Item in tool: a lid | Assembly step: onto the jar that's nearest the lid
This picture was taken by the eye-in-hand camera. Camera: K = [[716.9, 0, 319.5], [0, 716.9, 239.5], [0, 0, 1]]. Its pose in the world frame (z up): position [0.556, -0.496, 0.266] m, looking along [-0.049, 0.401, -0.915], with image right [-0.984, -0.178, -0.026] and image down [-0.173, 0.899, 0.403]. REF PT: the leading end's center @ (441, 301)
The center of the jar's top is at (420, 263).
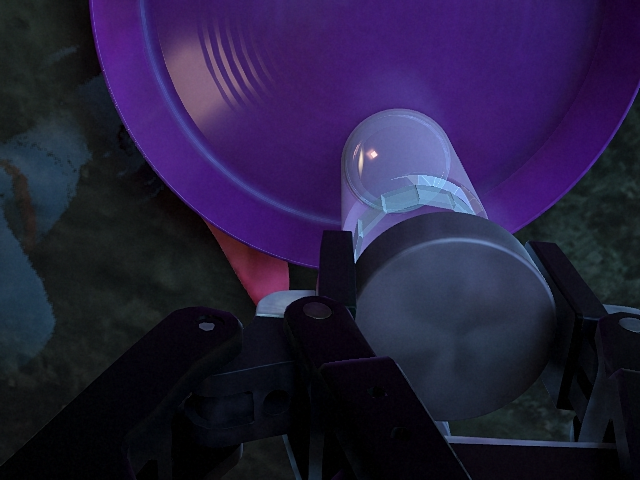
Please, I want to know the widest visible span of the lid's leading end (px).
195 px
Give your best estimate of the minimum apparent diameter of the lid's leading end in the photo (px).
170 px
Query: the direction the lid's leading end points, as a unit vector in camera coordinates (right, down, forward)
[0.01, -0.38, 0.92]
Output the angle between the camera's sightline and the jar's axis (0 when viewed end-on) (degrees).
26°
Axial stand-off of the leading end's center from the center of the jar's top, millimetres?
33 mm
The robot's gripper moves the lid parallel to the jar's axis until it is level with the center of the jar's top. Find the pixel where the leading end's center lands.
(425, 241)
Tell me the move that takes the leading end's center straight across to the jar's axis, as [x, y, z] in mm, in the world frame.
[-0.5, 6.7, 0.0]
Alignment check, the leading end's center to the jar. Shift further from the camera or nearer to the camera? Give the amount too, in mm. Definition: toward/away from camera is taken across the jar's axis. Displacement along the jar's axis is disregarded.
further, 6 mm
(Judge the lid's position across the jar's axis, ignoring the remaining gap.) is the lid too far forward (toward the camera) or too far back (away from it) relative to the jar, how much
too far forward, 6 mm
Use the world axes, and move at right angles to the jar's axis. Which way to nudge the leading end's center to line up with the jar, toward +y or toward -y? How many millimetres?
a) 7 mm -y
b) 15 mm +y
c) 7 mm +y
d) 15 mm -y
c
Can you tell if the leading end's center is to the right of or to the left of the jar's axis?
right
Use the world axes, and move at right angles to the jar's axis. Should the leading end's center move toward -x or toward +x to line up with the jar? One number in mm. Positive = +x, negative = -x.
-1
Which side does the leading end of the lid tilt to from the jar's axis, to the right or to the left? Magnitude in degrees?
left, 1°
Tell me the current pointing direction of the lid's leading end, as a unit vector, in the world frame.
[0.01, 0.02, -1.00]
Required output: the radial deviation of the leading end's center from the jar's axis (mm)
7 mm
